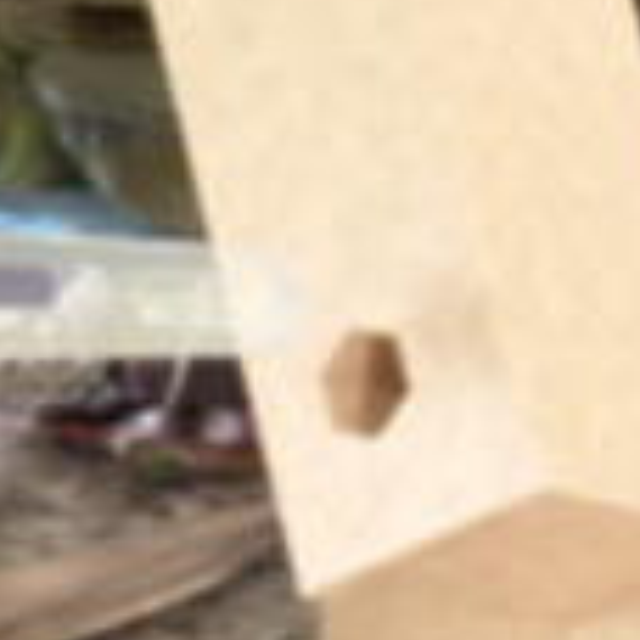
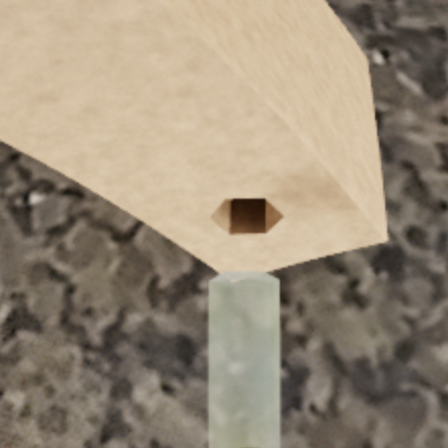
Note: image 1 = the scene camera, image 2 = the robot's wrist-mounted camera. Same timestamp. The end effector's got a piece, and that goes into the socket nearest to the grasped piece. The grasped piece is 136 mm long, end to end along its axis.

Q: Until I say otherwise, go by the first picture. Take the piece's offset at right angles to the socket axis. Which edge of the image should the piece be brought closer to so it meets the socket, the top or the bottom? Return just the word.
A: bottom

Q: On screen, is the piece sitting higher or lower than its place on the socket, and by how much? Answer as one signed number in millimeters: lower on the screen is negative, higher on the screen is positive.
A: +4 mm

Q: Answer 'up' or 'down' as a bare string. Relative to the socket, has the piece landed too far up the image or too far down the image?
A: up

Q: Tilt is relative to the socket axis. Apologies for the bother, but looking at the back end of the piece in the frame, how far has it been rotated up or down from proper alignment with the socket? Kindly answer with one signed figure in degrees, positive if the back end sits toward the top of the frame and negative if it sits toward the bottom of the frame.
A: -11°

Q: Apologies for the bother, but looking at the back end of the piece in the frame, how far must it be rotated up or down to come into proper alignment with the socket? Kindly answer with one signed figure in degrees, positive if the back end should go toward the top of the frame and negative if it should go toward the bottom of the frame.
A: +11°
